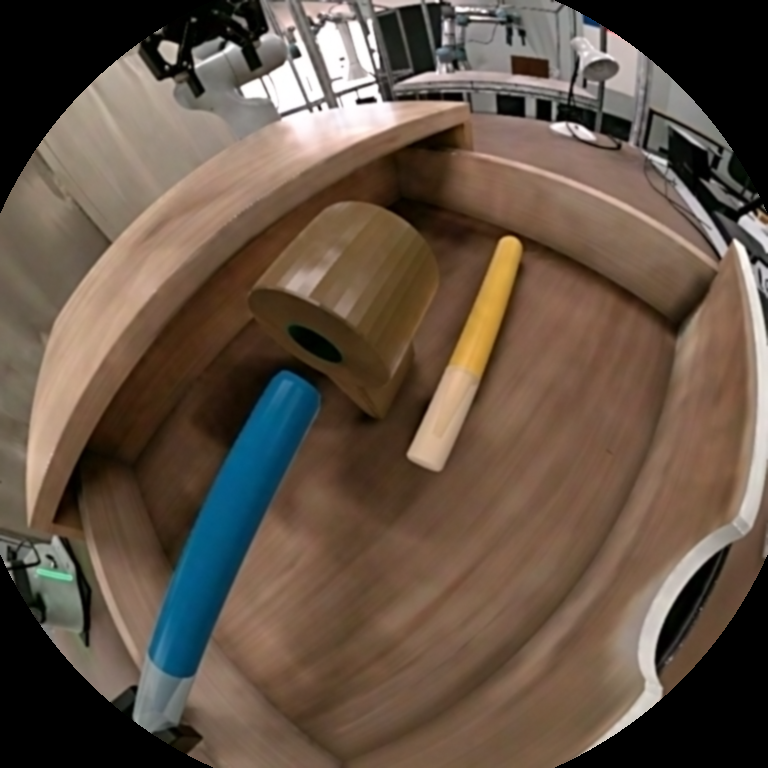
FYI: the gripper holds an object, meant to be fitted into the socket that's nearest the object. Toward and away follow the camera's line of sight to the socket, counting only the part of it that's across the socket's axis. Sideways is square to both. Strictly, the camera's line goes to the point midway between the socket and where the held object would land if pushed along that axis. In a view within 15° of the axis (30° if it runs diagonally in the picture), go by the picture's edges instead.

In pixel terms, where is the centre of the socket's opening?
(314, 344)
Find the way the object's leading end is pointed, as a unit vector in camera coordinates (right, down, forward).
[0.39, -0.82, 0.42]
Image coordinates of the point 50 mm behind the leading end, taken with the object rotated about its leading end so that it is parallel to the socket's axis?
(217, 542)
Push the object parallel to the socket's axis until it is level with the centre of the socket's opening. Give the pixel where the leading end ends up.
(321, 349)
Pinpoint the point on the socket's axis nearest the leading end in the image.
(293, 378)
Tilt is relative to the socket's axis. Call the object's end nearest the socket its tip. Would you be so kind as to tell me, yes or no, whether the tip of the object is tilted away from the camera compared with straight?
Yes
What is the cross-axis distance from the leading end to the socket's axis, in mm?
2 mm
